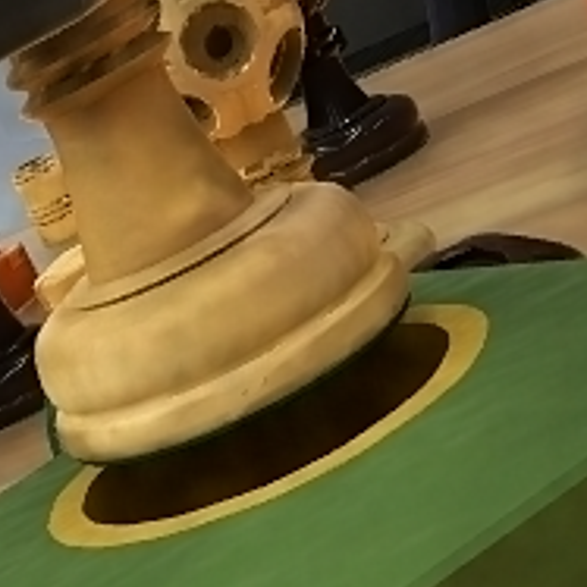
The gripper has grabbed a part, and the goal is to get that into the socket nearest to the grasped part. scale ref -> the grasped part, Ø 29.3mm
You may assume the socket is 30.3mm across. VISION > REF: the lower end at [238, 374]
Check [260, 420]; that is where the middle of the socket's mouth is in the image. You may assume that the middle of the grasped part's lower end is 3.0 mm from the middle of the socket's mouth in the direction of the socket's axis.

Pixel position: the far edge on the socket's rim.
[238, 375]
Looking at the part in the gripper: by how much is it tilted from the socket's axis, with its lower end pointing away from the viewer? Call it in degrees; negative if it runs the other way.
0
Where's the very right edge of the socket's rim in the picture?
[447, 330]
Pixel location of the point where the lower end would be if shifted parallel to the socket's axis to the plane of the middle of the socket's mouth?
[255, 408]
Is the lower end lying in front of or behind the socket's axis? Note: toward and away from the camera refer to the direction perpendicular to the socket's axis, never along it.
behind
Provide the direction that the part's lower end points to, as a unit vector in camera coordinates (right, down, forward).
[0.47, 0.85, 0.23]
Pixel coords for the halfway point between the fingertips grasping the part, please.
[53, 21]
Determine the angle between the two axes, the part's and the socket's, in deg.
0
